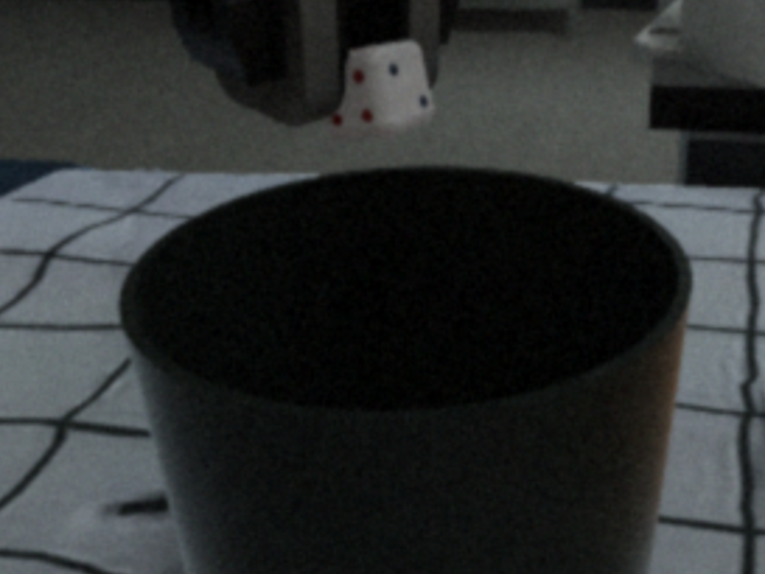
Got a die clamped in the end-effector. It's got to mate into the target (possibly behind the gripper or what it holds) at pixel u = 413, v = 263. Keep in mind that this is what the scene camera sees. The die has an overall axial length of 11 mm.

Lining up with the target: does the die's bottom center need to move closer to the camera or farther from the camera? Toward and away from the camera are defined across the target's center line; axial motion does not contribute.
closer
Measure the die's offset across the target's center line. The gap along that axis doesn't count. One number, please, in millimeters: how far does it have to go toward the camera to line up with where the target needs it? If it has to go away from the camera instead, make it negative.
+3.2 mm
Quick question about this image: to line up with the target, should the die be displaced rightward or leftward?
It should be displaced rightward.
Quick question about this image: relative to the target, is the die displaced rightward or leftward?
It's displaced leftward.
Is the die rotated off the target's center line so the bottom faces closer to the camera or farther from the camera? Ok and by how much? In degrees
12° closer
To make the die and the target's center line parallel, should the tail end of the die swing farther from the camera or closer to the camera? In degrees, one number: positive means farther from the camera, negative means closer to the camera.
-12
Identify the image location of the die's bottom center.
(383, 133)
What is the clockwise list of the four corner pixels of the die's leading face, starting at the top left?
(324, 145), (375, 129), (440, 121), (392, 138)
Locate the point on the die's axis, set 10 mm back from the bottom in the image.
(367, 57)
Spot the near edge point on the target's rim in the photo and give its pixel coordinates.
(424, 410)
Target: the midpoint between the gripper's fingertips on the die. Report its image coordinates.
(324, 40)
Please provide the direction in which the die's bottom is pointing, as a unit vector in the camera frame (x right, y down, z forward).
[0.18, 0.96, 0.24]
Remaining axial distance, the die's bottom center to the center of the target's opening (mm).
17.6 mm
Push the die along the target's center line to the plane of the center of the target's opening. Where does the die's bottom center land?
(390, 254)
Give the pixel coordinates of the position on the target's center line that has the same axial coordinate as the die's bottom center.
(407, 140)
